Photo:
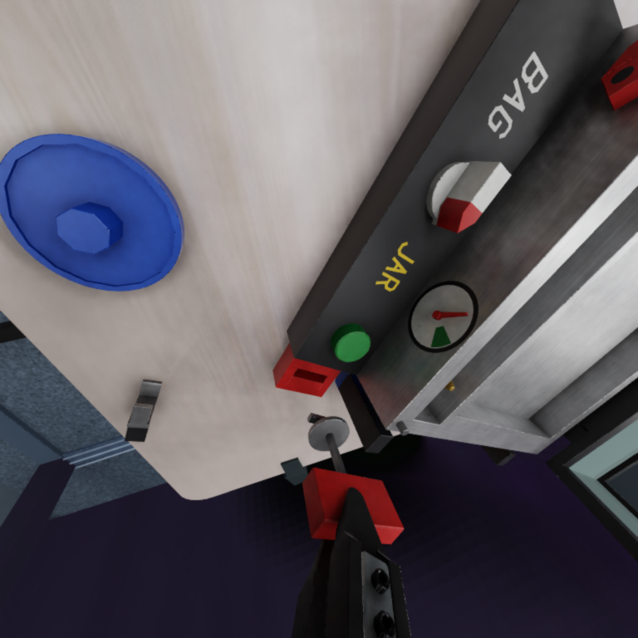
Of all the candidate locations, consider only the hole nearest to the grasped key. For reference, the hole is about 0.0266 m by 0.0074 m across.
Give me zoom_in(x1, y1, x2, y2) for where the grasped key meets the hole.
zoom_in(240, 330, 420, 510)
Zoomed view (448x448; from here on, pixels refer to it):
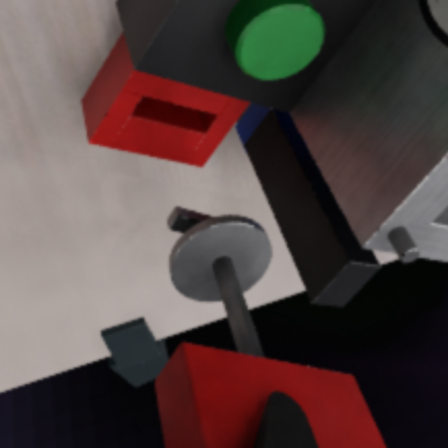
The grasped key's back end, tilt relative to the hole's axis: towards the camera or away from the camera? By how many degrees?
Towards, 10°
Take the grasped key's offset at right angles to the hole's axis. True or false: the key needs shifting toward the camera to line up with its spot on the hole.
True
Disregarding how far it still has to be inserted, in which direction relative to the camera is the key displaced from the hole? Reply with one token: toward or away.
away
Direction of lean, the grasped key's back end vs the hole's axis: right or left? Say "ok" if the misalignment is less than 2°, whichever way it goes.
ok
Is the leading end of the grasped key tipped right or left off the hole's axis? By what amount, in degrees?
0°
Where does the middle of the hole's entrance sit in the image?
[175, 115]
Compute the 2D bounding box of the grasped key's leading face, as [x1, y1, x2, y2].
[166, 202, 248, 236]
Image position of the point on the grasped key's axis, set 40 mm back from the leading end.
[252, 357]
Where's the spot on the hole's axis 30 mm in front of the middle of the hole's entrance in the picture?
[202, 194]
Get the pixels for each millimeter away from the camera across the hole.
2.3
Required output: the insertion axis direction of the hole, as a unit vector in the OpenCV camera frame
[-0.26, -0.52, 0.81]
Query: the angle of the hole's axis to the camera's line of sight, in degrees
47°
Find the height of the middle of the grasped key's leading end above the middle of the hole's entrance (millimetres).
33.6 mm
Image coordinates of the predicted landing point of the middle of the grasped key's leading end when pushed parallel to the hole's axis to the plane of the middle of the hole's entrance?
[178, 129]
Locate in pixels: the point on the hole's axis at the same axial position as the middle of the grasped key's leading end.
[205, 205]
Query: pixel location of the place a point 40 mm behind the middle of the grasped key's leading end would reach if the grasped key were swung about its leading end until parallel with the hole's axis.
[258, 373]
